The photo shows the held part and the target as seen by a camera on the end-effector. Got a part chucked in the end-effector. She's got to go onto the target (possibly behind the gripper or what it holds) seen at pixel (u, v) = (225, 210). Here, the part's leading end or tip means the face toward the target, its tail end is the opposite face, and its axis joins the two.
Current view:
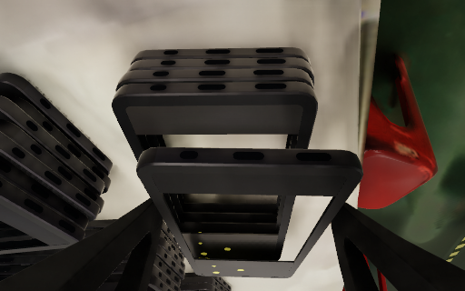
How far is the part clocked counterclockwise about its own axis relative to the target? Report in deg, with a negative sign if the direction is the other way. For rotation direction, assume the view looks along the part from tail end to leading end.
-1
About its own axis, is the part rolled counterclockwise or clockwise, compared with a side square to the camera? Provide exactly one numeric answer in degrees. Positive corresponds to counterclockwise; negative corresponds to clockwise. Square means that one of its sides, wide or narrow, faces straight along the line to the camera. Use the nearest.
-1
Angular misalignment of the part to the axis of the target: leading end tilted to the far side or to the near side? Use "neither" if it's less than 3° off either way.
near side
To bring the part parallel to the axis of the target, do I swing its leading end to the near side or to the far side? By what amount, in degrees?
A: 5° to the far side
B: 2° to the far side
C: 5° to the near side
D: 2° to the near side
A
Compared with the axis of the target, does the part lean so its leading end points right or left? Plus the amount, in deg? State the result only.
0°
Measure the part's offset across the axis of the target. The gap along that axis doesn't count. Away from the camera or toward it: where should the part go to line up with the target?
Toward it
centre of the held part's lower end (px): [244, 233]
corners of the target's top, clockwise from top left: [102, 94], [323, 91], [280, 262], [184, 260]
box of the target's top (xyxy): [102, 91, 323, 262]
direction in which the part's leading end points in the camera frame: [0.03, -0.80, 0.60]
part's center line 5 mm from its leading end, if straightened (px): [244, 242]
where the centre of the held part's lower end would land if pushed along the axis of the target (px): [244, 218]
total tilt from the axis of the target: 5°
